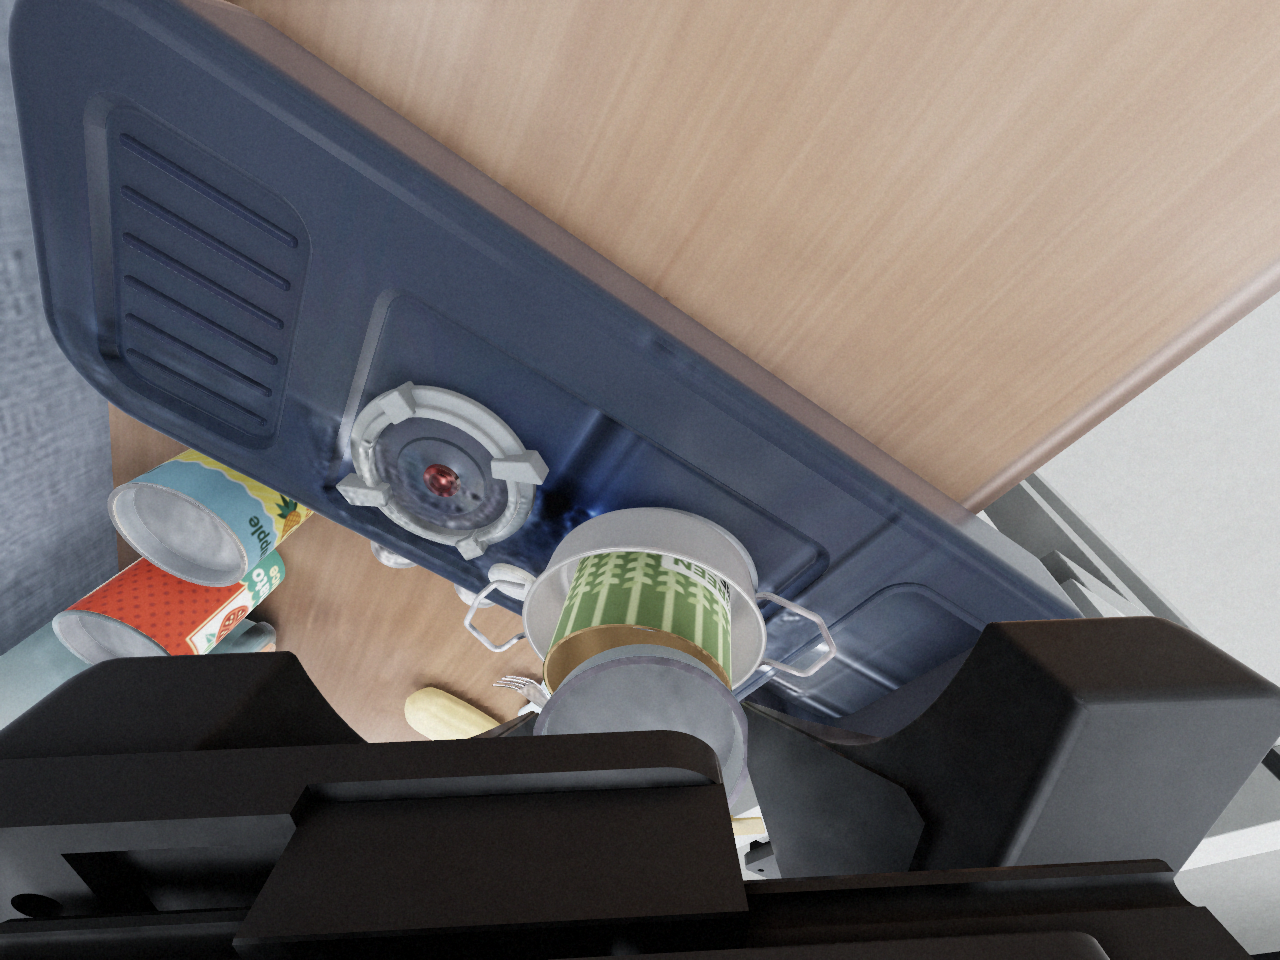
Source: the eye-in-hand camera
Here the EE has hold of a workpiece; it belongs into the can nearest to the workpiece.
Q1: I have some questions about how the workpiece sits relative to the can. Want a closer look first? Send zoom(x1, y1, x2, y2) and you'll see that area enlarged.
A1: zoom(450, 520, 850, 920)
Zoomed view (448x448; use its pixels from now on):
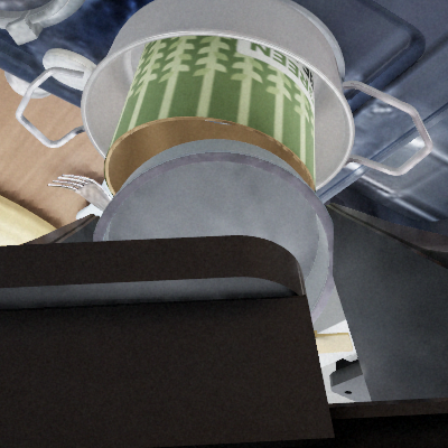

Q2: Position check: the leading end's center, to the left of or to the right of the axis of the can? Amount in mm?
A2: Right, 4 mm
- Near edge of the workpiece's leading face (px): (222, 138)
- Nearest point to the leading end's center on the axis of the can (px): (200, 234)

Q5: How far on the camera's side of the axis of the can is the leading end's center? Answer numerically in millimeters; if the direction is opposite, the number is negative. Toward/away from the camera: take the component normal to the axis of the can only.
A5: 1
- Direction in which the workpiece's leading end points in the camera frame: [-0.03, -0.20, 0.98]

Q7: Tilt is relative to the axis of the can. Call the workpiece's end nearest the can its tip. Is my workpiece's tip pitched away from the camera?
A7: Yes.

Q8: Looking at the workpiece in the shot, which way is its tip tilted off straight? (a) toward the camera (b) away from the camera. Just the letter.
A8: b

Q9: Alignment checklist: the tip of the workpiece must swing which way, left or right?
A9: right

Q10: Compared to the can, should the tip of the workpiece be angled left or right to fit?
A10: Right.
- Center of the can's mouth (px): (207, 188)
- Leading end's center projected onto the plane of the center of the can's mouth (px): (220, 188)
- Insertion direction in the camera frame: [0.13, -0.55, 0.83]
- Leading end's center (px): (214, 235)
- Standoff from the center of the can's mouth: 14 mm
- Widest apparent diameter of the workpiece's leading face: 215 px
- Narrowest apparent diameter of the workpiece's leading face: 186 px
